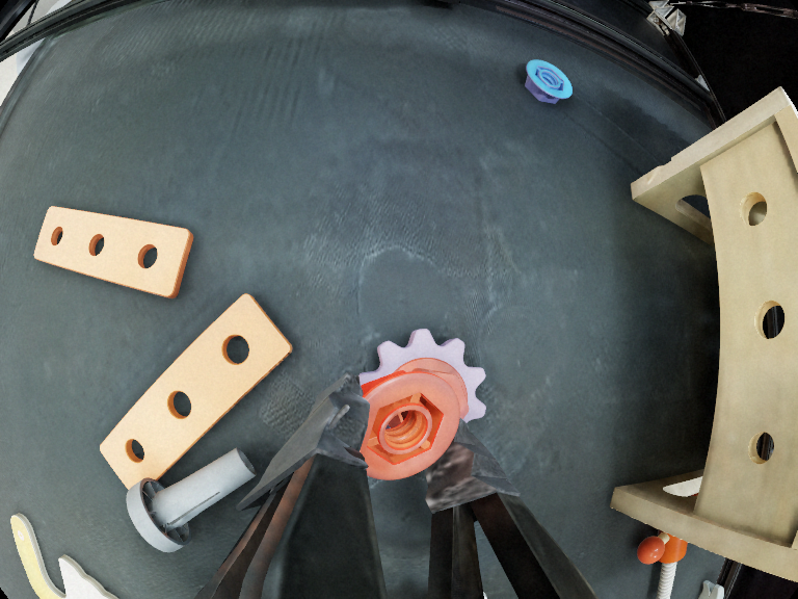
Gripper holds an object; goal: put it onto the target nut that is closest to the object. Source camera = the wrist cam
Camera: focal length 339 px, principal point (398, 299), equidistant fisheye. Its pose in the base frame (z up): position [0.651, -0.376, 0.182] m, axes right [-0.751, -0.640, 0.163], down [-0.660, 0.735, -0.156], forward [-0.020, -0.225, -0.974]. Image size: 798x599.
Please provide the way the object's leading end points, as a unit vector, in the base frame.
[0.40, -0.08, -0.91]
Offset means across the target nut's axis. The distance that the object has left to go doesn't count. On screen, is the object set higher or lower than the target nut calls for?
higher
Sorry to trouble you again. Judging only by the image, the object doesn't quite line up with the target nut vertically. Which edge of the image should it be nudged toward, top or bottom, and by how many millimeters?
Bottom, 2 mm
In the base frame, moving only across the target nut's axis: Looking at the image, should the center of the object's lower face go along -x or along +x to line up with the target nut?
-x
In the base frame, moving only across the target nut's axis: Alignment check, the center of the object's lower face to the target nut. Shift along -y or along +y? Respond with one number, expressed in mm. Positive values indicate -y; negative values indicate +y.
10
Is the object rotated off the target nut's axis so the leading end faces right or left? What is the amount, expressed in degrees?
Left, 15 degrees
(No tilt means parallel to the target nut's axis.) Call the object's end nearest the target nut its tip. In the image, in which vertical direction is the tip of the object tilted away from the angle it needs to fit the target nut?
Up
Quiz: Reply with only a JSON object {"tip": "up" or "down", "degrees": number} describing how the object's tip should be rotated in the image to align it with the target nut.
{"tip": "down", "degrees": 19}
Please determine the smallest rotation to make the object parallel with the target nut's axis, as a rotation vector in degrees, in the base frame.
[5, 24, 0]
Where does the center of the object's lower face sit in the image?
(389, 410)
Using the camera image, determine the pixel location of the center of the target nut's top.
(433, 406)
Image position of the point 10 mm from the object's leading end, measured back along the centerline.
(403, 426)
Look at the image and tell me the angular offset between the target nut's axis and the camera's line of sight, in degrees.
18 degrees
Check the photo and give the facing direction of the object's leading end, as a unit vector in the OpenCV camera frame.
[-0.40, -0.18, 0.90]
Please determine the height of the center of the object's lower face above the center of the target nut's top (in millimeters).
15 mm
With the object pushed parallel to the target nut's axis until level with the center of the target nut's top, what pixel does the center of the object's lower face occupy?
(383, 403)
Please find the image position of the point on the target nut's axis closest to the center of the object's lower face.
(446, 413)
